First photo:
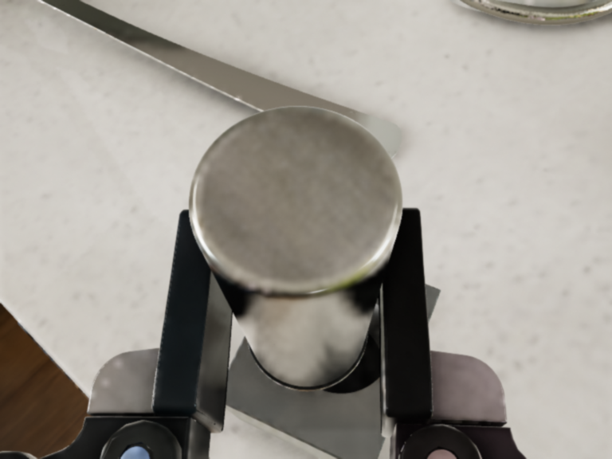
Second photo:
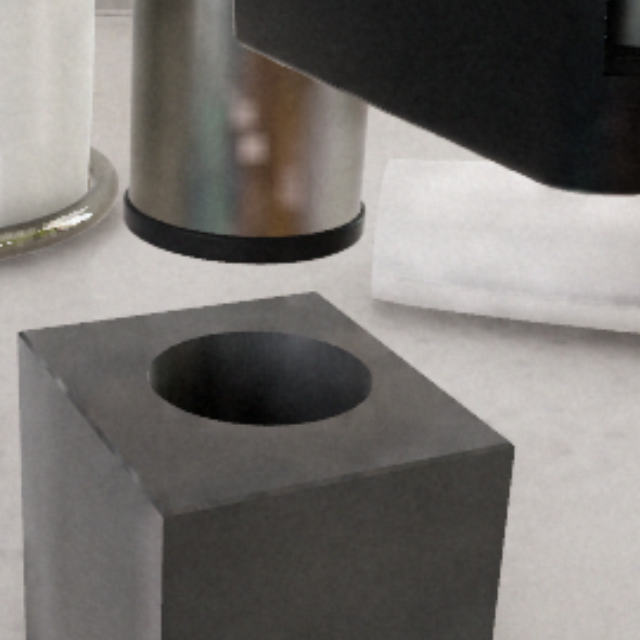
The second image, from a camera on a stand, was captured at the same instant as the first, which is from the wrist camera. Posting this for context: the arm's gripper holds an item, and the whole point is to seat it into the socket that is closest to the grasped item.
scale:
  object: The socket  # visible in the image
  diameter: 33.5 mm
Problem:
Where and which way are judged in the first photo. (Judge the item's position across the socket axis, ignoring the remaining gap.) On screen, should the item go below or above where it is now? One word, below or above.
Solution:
above

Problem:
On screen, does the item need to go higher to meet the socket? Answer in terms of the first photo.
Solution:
Yes

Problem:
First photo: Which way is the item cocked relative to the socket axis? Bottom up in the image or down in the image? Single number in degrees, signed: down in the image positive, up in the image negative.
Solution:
0

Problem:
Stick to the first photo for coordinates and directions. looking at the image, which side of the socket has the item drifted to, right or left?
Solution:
left

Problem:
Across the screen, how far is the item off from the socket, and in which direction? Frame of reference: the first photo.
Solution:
9.6 mm to the left

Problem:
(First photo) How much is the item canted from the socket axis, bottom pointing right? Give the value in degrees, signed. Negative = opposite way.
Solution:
-1
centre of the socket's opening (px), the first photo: [340, 339]
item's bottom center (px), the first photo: [307, 330]
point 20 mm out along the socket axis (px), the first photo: [341, 322]
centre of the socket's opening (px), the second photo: [261, 375]
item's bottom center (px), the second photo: [244, 224]
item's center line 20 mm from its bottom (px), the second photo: [251, 79]
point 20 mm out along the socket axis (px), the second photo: [266, 249]
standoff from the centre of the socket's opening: 27.1 mm
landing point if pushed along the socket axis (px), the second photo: [237, 403]
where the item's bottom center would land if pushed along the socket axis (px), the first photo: [310, 351]

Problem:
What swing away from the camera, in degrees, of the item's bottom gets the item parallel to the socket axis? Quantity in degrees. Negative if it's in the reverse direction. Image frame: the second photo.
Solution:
0
